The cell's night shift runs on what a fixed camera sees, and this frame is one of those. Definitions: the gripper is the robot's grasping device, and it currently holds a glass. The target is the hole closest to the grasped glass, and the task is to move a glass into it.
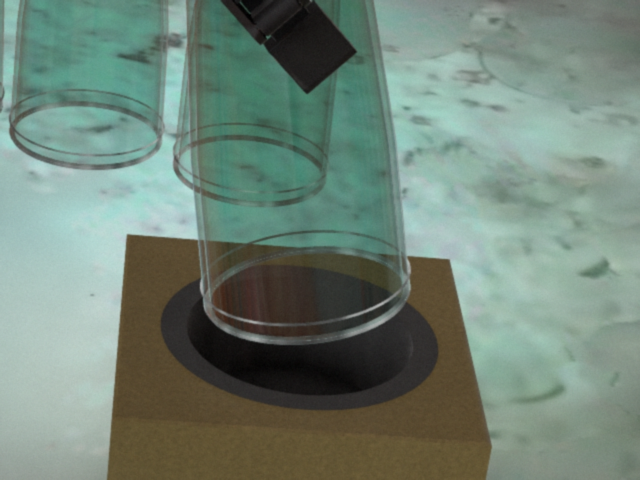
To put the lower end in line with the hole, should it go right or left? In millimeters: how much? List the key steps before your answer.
Lower end at (307, 296), hole at (300, 333)
Gap along the axis ≈ 11.2 mm
Pushed straight in, it lands at (303, 327)
Its miss has a component of 2.3 px right
Scale that way ≈ 3.2 px/mm
Offset = 2.3 / 3.2 = 0.7 mm
Answer: left, 0.7 mm

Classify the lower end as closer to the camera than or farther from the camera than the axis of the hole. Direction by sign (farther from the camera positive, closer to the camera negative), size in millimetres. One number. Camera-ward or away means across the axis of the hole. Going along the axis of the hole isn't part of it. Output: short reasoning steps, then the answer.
Lower end at (307, 296), hole at (300, 333)
Gap along the axis ≈ 11.2 mm
Pushed straight in, it lands at (303, 327)
Its miss has a component of 6.4 px farther from the camera
Scale that way ≈ 1.62 px/mm
Offset = 6.4 / 1.62 = 4.0 mm
Answer: +4.0

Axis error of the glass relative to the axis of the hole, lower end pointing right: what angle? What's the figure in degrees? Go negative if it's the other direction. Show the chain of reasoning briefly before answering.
Lower end at (307, 296)
50 mm back along its center line: (293, 147)
If it were straight, that would be at (325, 151)
The difference has a component of 32.8 px left
At about 3.34 px/mm, that's 32.8 / 3.34 = 9.8 mm
Its tail end leans asin(9.8 / 50) = 11° that way, so its lower end points right
Answer: +11

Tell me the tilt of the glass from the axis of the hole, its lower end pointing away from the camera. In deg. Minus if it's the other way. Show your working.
If it were straight, the glass would be seen about 61° from end-on
It's seen about 63° from end-on
Its tail end leans 63 - 61 = 2° farther from the camera, so its lower end points closer to the camera
Answer: -2
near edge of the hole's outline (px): (292, 393)
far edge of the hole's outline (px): (307, 278)
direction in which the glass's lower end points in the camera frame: [0.08, 0.90, 0.42]
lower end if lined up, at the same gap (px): (304, 301)
